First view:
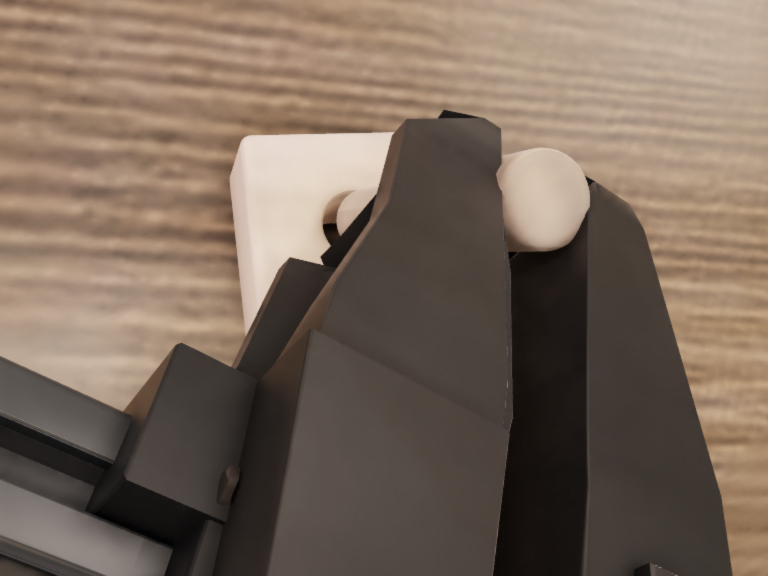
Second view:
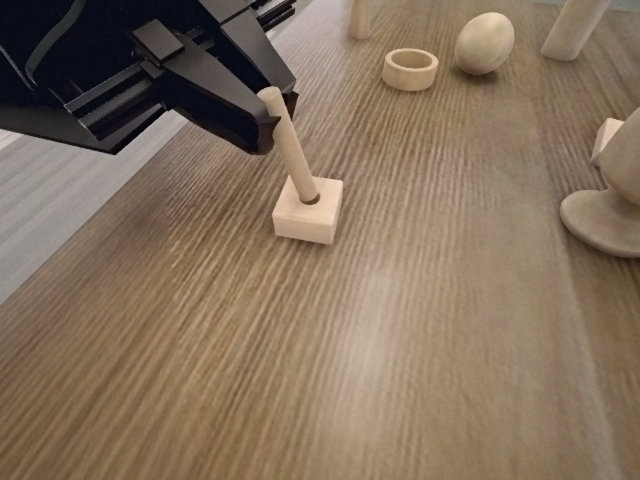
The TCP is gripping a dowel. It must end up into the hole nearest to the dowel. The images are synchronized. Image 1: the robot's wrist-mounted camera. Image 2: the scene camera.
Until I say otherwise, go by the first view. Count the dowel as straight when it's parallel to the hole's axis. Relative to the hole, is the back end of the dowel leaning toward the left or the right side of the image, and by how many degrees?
Toward the right side, 4 degrees

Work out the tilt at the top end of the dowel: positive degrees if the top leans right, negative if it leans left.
+4°

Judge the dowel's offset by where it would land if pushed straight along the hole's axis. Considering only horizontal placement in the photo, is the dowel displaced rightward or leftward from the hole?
It's displaced rightward.

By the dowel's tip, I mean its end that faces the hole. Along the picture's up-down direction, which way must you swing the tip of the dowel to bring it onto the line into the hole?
Downward

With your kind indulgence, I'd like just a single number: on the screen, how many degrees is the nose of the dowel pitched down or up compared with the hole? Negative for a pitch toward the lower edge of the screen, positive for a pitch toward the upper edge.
+14°
